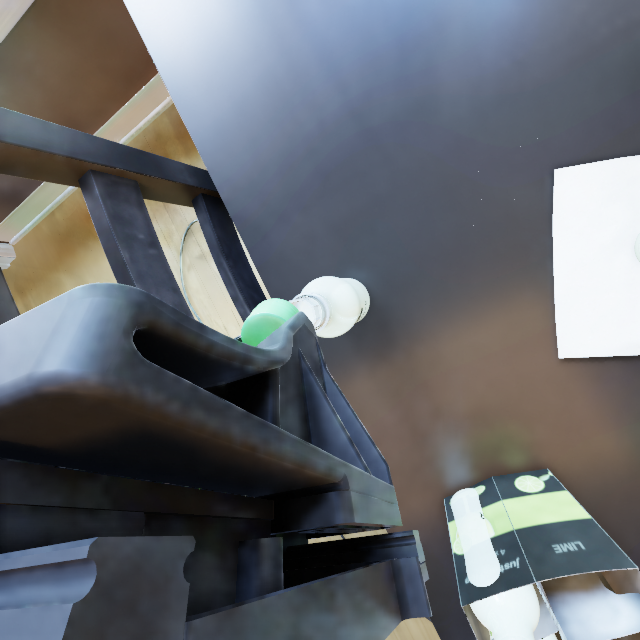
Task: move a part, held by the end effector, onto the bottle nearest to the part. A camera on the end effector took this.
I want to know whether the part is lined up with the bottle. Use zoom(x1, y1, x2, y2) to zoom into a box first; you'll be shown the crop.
zoom(240, 260, 340, 360)
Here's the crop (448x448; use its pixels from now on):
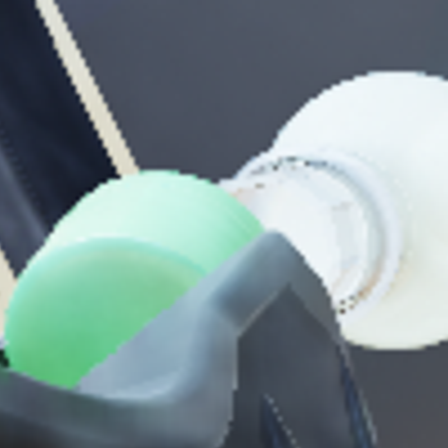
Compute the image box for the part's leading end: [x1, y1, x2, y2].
[54, 172, 287, 388]
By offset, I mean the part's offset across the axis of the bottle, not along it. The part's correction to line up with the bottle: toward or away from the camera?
Toward
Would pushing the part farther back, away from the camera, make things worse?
Yes
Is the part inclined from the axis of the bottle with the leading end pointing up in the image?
Yes
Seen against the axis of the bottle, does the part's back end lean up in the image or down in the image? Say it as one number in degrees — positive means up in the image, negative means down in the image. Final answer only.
-18.1
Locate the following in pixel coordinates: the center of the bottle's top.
x=265, y=251
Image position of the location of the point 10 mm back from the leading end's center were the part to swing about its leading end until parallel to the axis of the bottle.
x=130, y=296
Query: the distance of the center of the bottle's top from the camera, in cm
16.9 cm
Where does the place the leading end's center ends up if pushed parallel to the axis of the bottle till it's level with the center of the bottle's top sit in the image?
x=249, y=258
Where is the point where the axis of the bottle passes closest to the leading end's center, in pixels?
x=187, y=275
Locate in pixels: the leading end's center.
x=169, y=284
